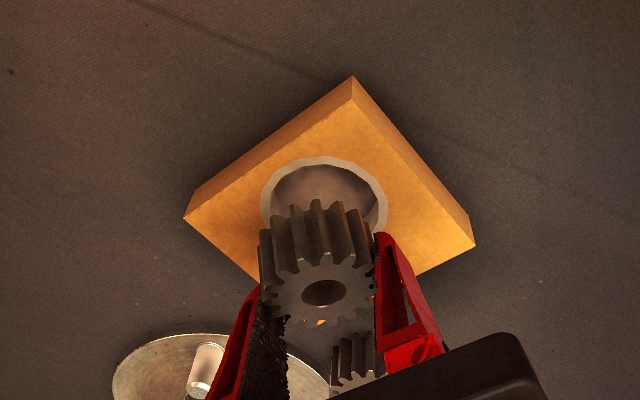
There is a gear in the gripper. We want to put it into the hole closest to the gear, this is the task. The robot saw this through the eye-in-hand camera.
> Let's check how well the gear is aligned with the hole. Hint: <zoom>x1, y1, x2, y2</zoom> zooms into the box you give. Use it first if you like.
<zoom>180, 90, 390, 300</zoom>
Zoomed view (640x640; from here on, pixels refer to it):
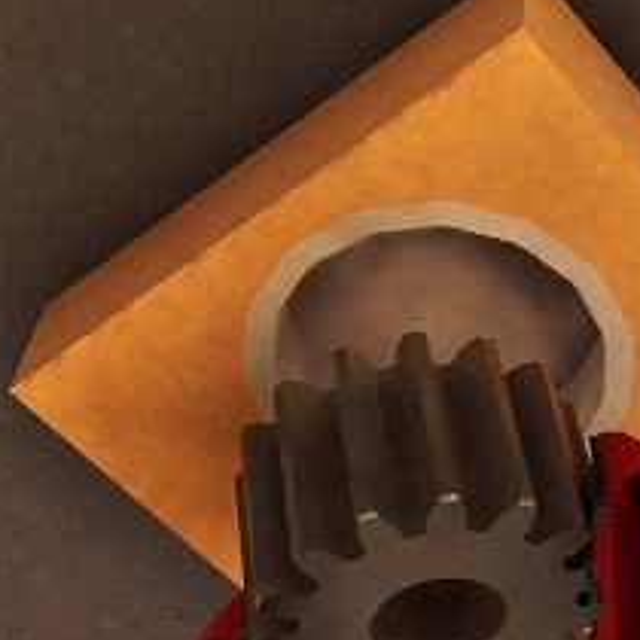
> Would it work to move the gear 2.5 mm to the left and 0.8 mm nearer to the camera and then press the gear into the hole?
No. That move goes the wrong way. Swing the gear's back end 13 degrees to the left and 7 degrees nearer to the camera, pivoting on its leading end. Move the gear 2.5 mm to the right and 0.8 mm nearer to the camera. Then guide it straight in.
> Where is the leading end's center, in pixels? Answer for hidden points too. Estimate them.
(407, 454)
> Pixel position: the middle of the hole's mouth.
(437, 369)
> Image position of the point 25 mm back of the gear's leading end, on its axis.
(438, 619)
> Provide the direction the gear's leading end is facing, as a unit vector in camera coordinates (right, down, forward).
[-0.15, -0.69, 0.71]
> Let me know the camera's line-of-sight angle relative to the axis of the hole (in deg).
38 degrees
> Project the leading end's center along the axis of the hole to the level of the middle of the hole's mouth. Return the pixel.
(417, 371)
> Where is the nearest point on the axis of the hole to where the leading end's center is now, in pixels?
(428, 452)
